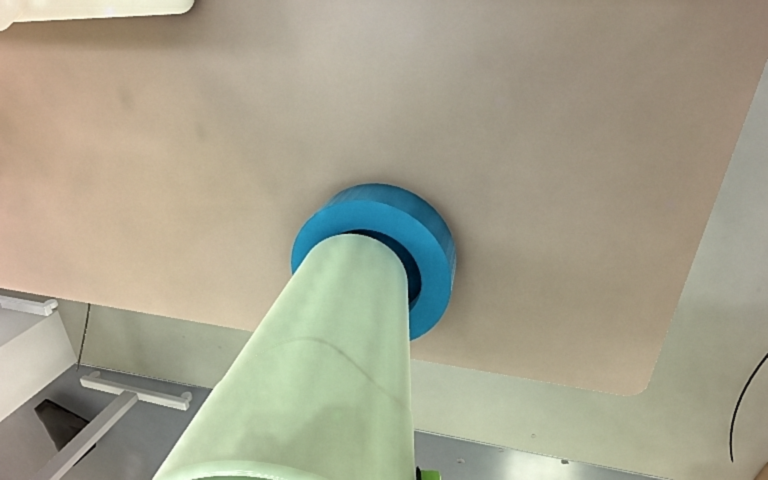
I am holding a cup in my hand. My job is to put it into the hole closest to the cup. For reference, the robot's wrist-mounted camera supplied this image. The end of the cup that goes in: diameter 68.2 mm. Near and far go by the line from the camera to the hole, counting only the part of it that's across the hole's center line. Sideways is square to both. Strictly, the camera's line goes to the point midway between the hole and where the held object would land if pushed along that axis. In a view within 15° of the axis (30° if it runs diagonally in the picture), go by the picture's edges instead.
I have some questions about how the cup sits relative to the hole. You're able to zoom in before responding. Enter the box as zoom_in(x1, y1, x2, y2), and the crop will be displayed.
zoom_in(160, 110, 530, 480)
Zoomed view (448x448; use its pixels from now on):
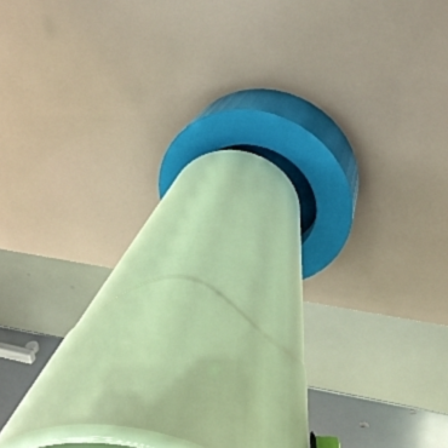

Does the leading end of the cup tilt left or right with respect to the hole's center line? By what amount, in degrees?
Left, 8 degrees

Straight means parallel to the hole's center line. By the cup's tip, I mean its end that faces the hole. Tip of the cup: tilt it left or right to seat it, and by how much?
Right by 8°

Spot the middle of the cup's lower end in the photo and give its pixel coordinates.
(235, 205)

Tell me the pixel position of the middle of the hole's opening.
(251, 204)

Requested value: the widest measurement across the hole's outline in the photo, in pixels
131 px

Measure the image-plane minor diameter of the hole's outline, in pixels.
109 px

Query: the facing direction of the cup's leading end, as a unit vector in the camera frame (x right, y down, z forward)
[0.09, -0.46, 0.89]

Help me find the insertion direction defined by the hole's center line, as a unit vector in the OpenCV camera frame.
[0.23, -0.42, 0.88]

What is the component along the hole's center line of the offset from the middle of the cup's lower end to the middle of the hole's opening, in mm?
6.3 mm

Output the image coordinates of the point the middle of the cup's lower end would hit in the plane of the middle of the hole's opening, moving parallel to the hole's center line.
(238, 199)
